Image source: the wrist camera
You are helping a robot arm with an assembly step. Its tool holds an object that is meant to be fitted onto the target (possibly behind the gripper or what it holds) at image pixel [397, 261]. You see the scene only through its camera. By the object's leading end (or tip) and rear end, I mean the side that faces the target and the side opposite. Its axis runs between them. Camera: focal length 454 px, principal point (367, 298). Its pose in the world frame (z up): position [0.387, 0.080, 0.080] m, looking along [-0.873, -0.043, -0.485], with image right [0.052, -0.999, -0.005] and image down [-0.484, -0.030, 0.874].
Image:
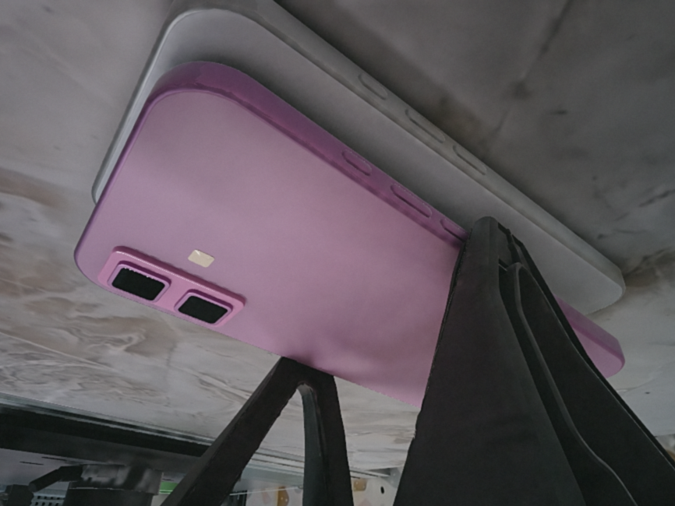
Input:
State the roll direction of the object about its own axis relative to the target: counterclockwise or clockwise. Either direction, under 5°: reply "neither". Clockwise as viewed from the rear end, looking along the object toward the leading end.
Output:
neither
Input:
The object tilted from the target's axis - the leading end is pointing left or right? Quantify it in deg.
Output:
right, 1°
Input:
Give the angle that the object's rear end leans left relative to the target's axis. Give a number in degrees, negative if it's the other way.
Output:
1
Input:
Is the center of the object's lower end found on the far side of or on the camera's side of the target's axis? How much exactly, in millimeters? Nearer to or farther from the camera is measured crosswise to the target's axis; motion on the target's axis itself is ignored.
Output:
far side, 6 mm
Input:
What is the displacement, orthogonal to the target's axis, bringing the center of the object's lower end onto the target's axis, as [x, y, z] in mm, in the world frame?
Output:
[6.5, -2.7, 0.0]
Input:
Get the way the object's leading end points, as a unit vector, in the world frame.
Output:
[-0.10, -0.03, -0.99]
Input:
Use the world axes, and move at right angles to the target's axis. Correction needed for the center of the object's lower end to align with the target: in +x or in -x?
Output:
+x
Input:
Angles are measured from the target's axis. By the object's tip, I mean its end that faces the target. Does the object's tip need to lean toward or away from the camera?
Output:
It needs to lean toward the camera.
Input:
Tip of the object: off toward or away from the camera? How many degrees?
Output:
Away, 6°
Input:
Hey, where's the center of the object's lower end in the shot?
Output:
(386, 306)
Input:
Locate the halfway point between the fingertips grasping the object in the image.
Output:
(385, 304)
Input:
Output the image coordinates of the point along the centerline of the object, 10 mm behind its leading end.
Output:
(385, 336)
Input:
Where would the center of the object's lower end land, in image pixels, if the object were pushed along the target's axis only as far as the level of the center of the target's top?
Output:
(385, 273)
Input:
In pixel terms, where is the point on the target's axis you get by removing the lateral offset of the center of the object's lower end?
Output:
(398, 295)
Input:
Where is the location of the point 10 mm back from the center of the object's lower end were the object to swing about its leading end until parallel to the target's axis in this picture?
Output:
(386, 338)
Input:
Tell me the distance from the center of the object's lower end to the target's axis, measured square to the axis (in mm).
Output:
7 mm
